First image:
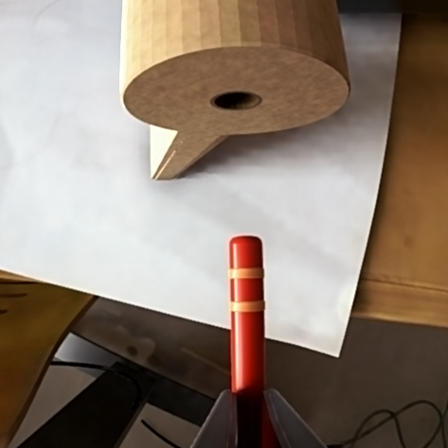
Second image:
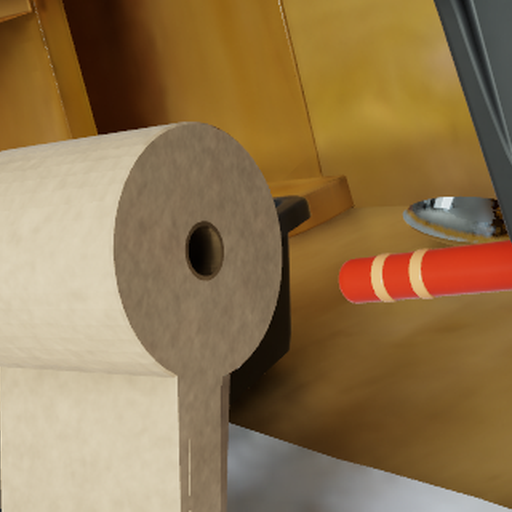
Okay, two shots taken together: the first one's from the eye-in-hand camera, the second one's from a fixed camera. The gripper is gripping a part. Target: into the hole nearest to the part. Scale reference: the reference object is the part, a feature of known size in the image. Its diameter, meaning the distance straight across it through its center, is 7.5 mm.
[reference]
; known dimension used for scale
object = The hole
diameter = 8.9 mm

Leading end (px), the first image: (245, 236)
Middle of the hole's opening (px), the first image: (236, 101)
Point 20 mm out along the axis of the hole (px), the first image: (241, 194)
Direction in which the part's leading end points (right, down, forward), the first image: [-0.03, -1.00, -0.04]
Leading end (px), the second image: (348, 281)
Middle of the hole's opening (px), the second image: (205, 250)
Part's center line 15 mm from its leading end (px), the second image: (429, 273)
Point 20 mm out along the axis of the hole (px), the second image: (296, 246)
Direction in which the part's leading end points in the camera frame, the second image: [-0.71, 0.14, 0.69]
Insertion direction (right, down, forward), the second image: [-0.73, 0.07, 0.68]
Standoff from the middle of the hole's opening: 28.0 mm
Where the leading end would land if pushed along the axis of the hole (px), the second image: (215, 284)
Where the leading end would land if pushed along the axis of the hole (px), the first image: (239, 112)
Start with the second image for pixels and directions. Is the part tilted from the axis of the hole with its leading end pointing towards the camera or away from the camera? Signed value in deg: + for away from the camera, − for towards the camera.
1
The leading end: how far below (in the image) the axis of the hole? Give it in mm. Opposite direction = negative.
6.0
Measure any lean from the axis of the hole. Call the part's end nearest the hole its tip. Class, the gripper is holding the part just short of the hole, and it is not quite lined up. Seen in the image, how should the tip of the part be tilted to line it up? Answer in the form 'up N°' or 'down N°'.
up 4°
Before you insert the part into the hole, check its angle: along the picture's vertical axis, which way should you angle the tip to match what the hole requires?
Up
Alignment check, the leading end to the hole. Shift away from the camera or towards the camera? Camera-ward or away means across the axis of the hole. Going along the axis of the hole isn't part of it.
Towards
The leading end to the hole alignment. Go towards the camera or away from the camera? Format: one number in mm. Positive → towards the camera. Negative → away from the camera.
2.7
